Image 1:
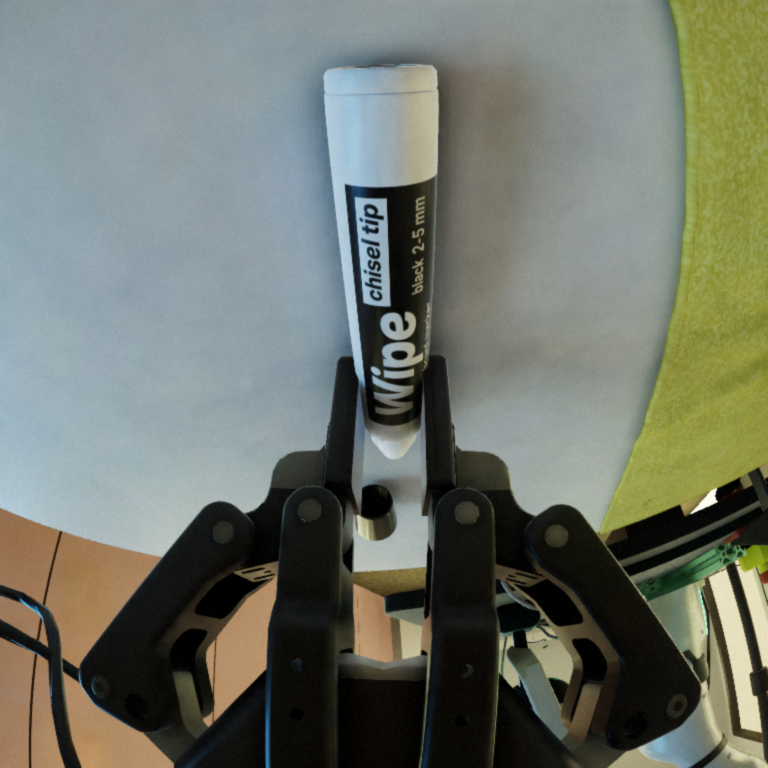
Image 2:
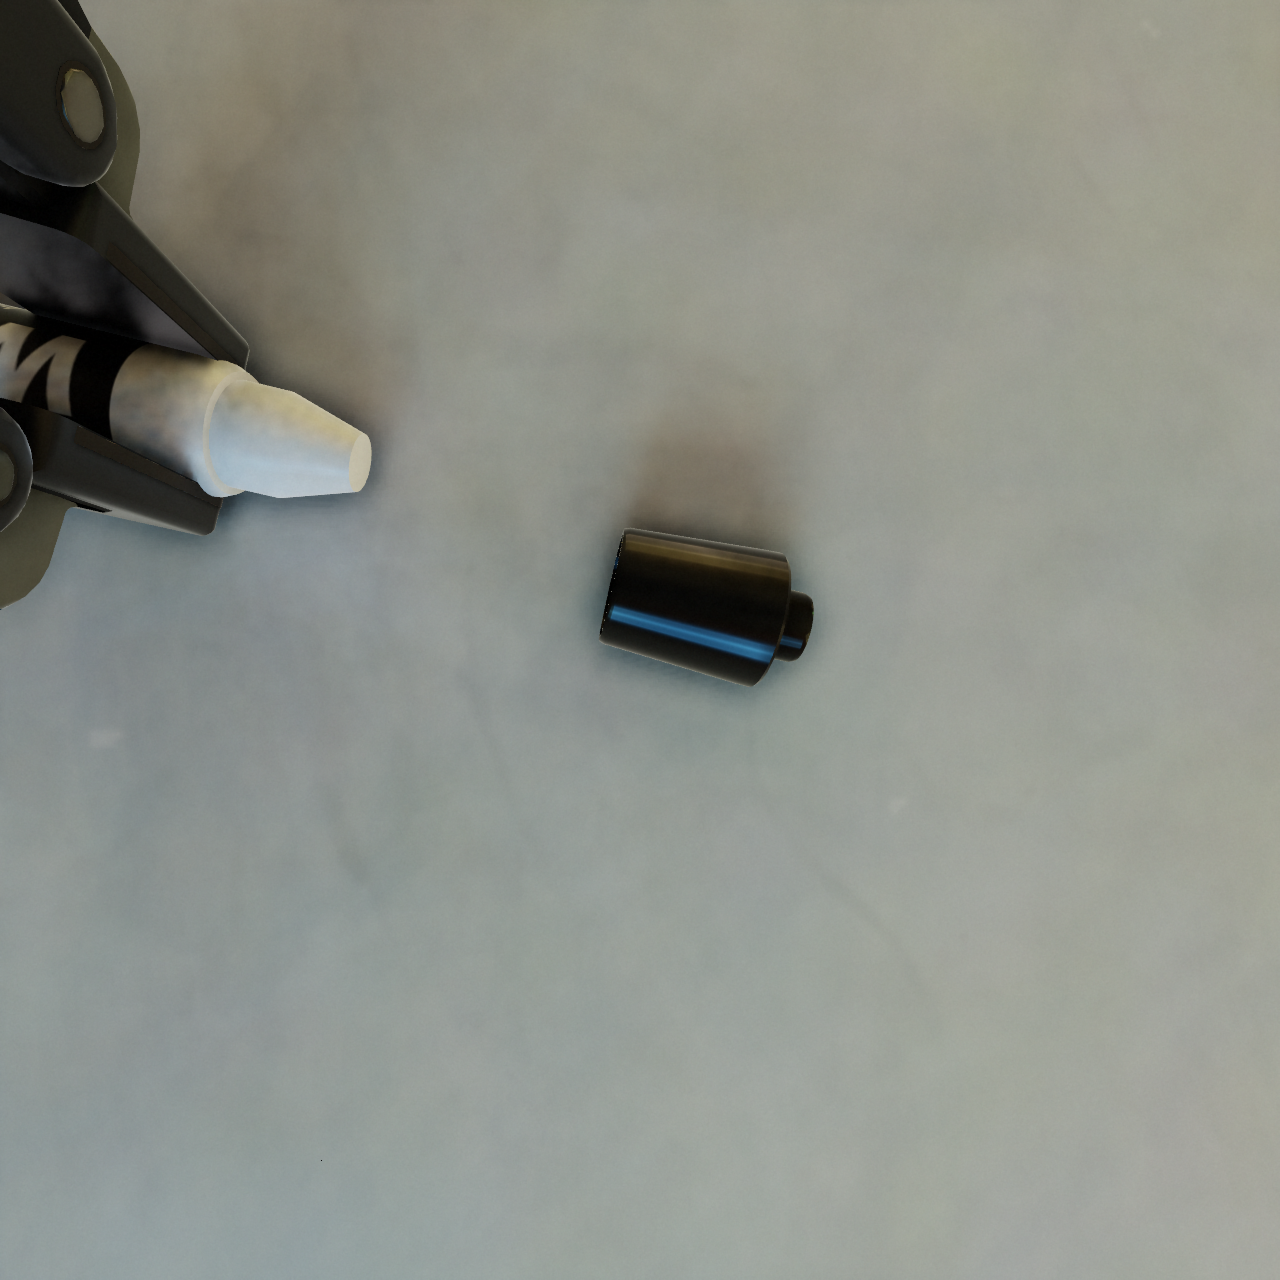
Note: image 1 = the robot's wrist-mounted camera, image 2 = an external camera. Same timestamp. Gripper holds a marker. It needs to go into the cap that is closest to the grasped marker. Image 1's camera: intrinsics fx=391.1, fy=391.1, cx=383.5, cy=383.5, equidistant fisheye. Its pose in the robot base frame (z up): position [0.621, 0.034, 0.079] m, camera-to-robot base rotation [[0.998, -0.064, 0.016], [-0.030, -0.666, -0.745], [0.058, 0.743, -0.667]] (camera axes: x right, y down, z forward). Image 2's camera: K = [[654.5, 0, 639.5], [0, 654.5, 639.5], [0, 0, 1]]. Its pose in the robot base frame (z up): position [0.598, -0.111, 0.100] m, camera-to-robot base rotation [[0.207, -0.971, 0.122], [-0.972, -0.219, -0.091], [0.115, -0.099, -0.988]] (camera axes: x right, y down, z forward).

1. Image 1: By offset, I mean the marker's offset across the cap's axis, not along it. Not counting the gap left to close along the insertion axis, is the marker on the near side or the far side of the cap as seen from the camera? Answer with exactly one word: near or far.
far
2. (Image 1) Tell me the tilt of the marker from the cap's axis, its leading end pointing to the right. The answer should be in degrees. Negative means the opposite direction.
0
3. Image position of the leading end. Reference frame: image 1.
(394, 448)
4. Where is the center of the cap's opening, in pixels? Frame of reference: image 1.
(373, 501)
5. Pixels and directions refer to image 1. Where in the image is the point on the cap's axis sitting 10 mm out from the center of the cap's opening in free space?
(371, 490)
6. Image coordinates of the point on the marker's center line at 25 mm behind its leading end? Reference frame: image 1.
(392, 401)
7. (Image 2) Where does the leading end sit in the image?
(360, 463)
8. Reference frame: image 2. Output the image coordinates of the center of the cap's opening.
(611, 584)
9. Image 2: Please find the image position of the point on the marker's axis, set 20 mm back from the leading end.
(211, 427)
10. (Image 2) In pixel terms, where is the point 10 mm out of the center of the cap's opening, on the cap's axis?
(540, 568)
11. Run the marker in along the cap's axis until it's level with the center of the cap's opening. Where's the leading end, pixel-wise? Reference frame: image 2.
(624, 526)
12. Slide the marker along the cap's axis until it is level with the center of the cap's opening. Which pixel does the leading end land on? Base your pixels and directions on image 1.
(394, 497)
